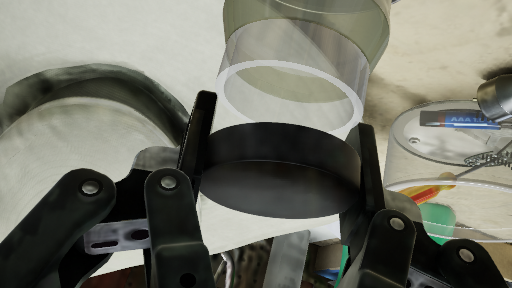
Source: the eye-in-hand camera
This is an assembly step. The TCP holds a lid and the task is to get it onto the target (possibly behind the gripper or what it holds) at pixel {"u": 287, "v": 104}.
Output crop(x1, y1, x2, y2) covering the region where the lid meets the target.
crop(170, 20, 420, 270)
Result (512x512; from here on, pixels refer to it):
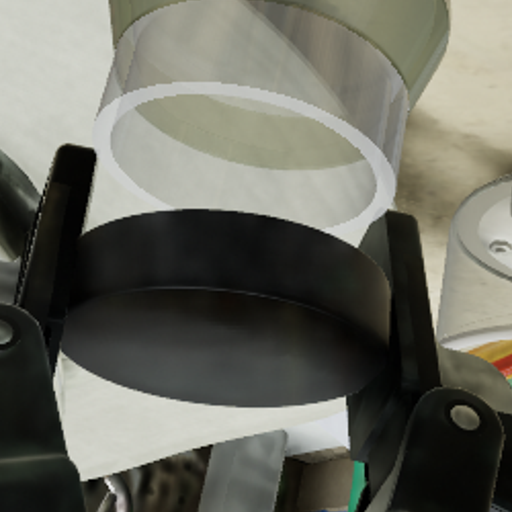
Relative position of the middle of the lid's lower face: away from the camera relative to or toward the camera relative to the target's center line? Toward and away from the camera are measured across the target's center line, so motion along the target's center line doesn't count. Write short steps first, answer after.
Leading end at [223, 287], target at [240, 172]
Gap along the axis ≈ 6.4 mm
Pushed straight on, it lands at [232, 250]
Its miss has a component of 76.7 px away from the camera
Scale that way ≈ 2.98 px/mm
Offset = 76.7 / 2.98 = 25.7 mm
Answer: away
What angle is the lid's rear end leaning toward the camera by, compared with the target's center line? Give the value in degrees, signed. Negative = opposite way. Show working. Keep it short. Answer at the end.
Leading end at [223, 287]
10 mm back along its center line: [217, 348]
If it were straight, that would be at [209, 348]
The difference has a component of 1.2 px toward the camera
At about 2.01 px/mm, that's 1.2 / 2.01 = 0.6 mm
Its rear end leans asin(0.6 / 10) = 3° that way, so its leading end points away from the camera
Answer: 3
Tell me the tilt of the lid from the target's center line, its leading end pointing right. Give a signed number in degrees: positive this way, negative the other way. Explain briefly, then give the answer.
Leading end at [223, 287]
10 mm back along its center line: [217, 348]
If it were straight, that would be at [209, 348]
The difference has a component of 8.4 px right
At about 6.72 px/mm, that's 8.4 / 6.72 = 1.2 mm
Its rear end leans asin(1.2 / 10) = 7° that way, so its leading end points left
Answer: -7
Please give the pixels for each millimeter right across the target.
7.6
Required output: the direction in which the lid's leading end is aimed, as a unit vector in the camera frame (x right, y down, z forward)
[0.11, -0.89, 0.44]
